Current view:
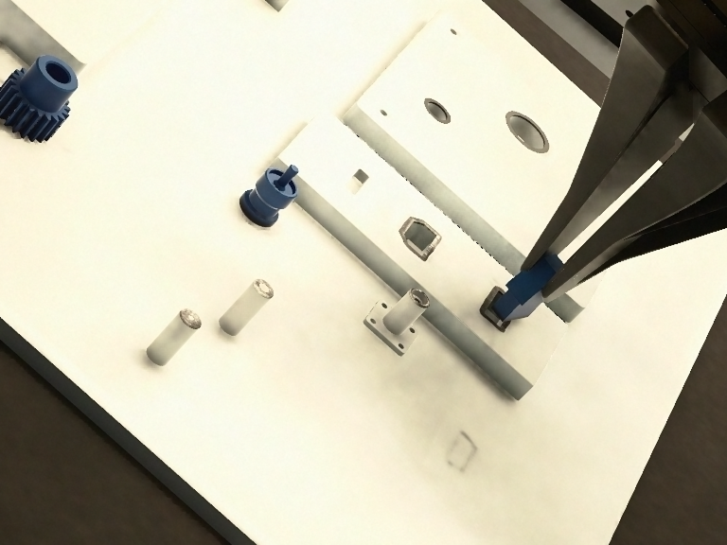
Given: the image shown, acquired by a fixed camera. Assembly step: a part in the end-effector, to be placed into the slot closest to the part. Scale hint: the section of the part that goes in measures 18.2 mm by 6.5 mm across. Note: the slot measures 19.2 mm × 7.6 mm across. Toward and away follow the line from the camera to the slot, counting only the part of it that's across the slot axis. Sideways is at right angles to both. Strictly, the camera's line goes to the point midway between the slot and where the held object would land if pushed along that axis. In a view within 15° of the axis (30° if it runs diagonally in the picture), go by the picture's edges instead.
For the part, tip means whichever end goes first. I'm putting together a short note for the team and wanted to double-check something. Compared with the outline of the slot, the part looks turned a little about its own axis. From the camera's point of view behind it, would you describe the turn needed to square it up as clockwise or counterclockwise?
Counterclockwise
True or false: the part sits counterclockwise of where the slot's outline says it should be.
False.
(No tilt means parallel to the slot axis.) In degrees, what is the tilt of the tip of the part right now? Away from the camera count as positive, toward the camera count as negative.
-4°
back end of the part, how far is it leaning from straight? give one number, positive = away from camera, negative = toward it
+4°
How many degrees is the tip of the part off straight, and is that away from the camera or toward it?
4°, toward the camera
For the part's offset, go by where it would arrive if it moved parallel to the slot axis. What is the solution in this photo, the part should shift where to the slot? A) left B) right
A
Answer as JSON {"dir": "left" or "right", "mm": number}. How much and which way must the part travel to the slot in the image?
{"dir": "left", "mm": 3.3}
